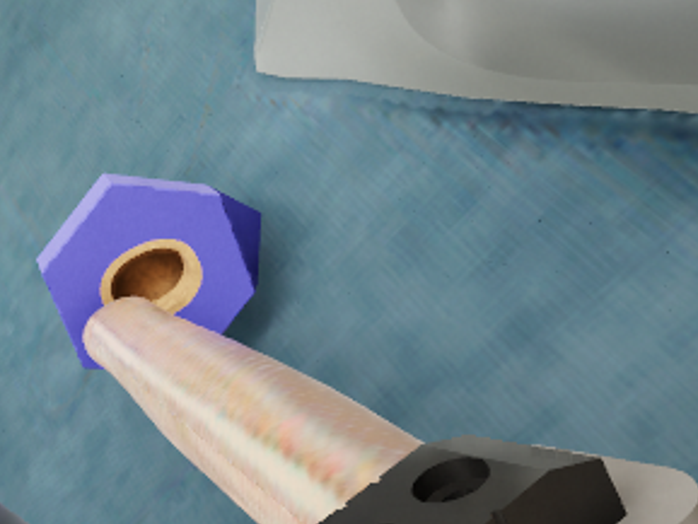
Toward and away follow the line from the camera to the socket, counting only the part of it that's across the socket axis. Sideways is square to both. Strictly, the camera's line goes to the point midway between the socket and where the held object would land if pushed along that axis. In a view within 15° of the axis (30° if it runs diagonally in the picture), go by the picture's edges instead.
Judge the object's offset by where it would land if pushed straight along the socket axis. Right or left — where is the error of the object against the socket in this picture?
Left

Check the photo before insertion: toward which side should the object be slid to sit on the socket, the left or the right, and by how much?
The right, 16.9 mm

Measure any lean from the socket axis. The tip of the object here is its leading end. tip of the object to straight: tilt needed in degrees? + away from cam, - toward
-12.1°

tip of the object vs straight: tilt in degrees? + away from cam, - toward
+12.1°

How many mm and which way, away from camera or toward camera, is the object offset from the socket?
7.6 mm away from the camera.

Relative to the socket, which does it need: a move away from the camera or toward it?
toward

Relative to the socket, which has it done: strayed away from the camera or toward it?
away
